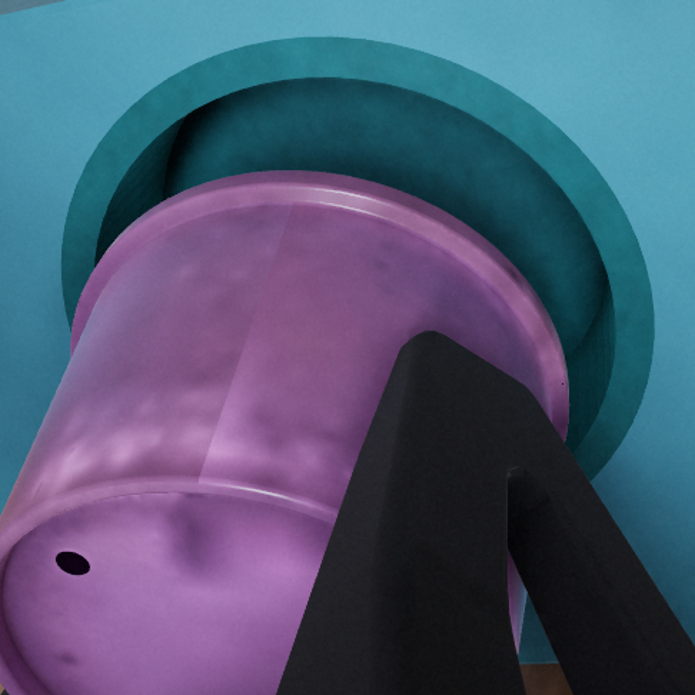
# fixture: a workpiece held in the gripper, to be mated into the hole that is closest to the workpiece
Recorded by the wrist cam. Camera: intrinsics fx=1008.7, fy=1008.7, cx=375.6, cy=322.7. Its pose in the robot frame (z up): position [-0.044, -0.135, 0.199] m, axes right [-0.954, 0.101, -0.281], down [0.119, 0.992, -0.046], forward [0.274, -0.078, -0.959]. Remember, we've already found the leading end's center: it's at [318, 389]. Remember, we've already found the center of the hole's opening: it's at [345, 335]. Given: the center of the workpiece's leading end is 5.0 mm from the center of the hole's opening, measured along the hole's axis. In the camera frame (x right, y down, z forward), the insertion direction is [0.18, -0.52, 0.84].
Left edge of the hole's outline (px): [97, 239]
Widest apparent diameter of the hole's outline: 531 px
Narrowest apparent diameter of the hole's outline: 442 px
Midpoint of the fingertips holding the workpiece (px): [276, 498]
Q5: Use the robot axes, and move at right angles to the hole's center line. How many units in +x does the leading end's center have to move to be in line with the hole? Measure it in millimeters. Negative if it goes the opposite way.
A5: -3.5
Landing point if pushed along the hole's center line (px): [327, 367]
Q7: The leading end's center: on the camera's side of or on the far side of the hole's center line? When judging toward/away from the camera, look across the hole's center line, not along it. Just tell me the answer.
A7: Far side
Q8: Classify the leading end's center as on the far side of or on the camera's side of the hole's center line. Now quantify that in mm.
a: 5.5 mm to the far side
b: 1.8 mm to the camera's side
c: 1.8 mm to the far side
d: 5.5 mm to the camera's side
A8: a
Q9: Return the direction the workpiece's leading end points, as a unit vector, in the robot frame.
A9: [0.02, -0.63, -0.78]
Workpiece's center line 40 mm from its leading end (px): [238, 669]
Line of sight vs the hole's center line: 34 degrees
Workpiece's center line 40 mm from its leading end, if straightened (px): [218, 645]
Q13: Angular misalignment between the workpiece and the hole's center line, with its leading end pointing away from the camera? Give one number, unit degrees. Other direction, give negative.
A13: -3
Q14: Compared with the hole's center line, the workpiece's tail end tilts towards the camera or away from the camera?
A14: Away
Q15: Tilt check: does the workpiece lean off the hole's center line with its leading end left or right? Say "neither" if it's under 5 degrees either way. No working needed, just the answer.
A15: neither
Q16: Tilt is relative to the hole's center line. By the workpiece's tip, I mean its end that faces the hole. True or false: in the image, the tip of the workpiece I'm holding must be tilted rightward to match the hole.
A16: True
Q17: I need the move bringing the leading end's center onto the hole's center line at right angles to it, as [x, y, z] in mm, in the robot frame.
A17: [-3.5, -3.5, 2.4]
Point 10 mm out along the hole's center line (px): [327, 381]
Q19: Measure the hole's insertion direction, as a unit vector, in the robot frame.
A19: [0.00, -0.56, -0.83]
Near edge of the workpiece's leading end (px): [397, 187]
